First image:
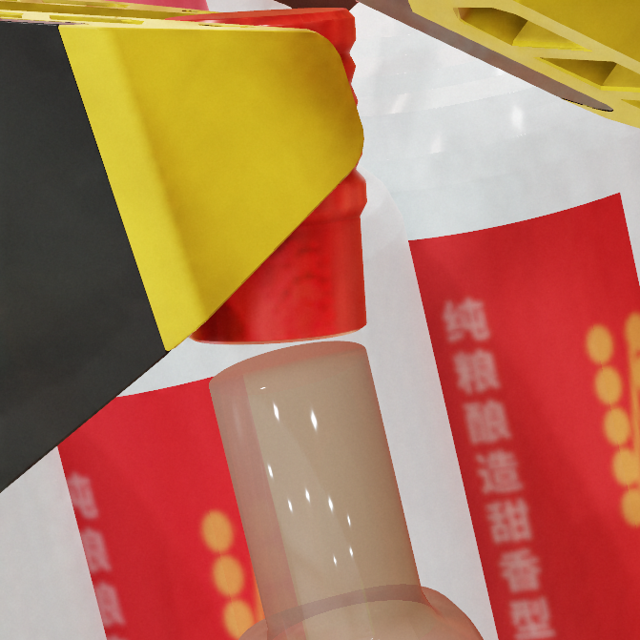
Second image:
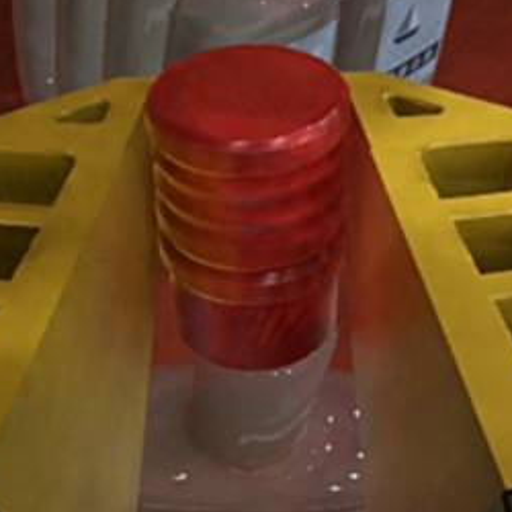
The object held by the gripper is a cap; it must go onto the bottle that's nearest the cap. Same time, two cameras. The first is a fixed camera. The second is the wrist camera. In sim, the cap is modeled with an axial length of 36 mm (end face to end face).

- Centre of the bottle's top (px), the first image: (287, 367)
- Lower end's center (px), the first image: (276, 333)
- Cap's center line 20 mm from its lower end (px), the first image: (265, 159)
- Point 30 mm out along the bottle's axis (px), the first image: (227, 115)
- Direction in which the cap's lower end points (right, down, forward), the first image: [0.05, 0.99, 0.13]
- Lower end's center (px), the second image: (255, 315)
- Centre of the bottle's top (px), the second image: (269, 328)
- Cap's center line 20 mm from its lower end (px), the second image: (251, 204)
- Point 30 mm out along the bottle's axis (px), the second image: (301, 188)
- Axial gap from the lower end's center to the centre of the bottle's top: 4 mm
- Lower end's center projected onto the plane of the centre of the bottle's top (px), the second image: (252, 329)
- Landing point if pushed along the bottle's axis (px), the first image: (283, 363)
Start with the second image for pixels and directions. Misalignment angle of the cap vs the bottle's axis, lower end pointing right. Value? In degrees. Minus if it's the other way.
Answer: 9
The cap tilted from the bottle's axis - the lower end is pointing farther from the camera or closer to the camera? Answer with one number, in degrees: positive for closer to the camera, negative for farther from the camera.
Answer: 8
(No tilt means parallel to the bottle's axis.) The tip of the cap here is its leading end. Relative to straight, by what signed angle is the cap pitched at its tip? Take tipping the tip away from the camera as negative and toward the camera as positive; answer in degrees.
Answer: +8°
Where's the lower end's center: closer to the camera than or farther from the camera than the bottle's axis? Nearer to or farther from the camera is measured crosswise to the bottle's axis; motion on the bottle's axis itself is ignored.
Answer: Closer
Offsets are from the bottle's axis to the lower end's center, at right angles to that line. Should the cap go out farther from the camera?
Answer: Yes
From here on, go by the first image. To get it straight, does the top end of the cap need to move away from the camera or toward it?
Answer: Toward
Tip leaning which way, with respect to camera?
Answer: Toward the camera.
